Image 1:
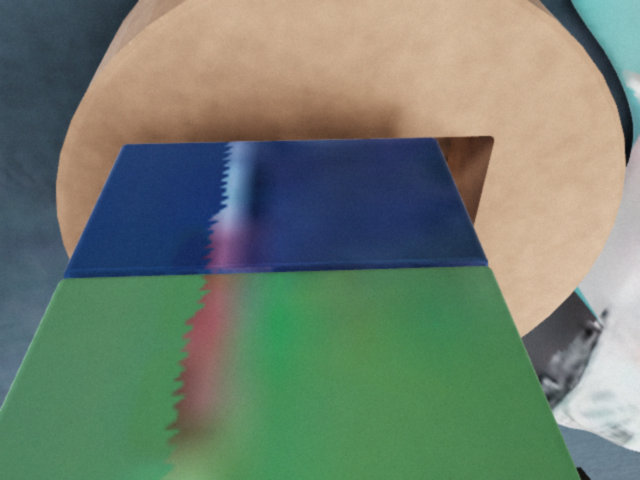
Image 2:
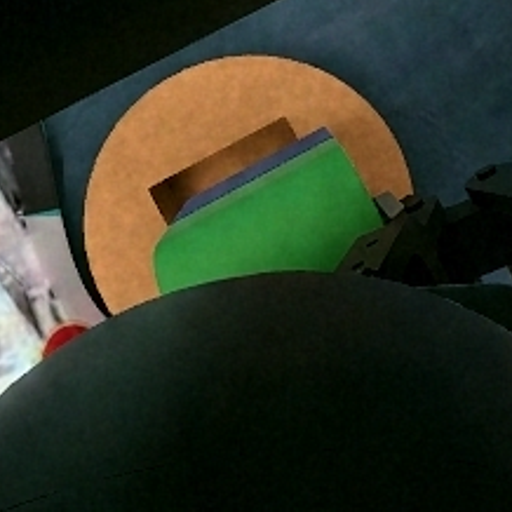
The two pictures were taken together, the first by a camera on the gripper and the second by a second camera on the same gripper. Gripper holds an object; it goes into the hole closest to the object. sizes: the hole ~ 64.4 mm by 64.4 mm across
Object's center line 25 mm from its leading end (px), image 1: [286, 343]
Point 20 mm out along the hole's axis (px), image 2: [248, 229]
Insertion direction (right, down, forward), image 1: [-0.06, -0.67, 0.74]
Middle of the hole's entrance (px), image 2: [253, 219]

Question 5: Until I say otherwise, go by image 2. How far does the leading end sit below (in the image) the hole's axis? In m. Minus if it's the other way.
+0.001
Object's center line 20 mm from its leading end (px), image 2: [294, 242]
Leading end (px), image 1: [286, 258]
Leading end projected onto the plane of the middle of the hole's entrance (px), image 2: [293, 221]
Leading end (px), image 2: [293, 227]
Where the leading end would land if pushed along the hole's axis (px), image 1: [285, 223]
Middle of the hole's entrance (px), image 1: [344, 248]
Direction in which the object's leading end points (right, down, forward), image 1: [-0.04, -0.62, 0.78]
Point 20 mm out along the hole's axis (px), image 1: [351, 308]

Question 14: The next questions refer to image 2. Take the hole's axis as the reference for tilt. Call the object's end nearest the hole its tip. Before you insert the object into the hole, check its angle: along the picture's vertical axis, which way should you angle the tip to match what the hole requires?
Down

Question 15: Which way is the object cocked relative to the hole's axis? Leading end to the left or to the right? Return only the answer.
Left

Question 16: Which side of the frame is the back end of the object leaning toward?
Right
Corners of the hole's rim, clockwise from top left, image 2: [147, 188], [285, 115], [356, 248], [220, 324]

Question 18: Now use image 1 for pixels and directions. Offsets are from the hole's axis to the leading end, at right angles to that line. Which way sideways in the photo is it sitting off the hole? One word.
left

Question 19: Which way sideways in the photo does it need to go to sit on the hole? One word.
right
